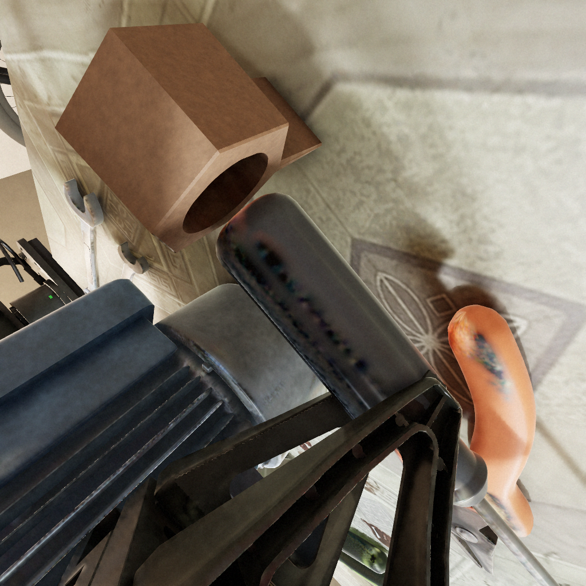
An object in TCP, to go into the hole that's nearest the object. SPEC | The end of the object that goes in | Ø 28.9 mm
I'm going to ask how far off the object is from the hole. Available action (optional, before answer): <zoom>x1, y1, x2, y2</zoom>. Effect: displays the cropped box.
<zoom>40, 80, 380, 420</zoom>
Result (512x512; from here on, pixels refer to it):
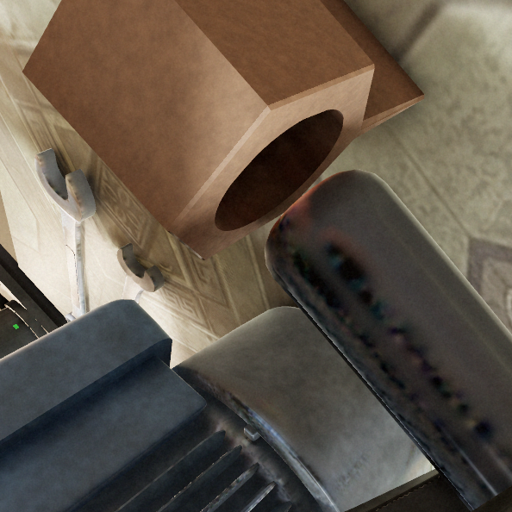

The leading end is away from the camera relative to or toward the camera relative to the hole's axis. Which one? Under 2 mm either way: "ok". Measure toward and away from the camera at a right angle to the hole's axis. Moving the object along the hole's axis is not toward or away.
away

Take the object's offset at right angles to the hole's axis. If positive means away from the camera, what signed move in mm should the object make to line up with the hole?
-5.1 mm

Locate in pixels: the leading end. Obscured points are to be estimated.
(307, 204)

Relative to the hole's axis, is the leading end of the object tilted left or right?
right

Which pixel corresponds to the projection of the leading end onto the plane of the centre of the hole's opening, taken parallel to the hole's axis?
(286, 180)

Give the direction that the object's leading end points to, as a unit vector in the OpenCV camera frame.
[-0.64, -0.77, -0.05]

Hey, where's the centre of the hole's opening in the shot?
(281, 174)

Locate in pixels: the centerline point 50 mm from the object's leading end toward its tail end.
(468, 399)

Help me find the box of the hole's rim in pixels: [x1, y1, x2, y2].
[215, 109, 343, 230]

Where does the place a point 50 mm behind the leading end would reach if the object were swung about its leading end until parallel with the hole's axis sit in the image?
(475, 393)
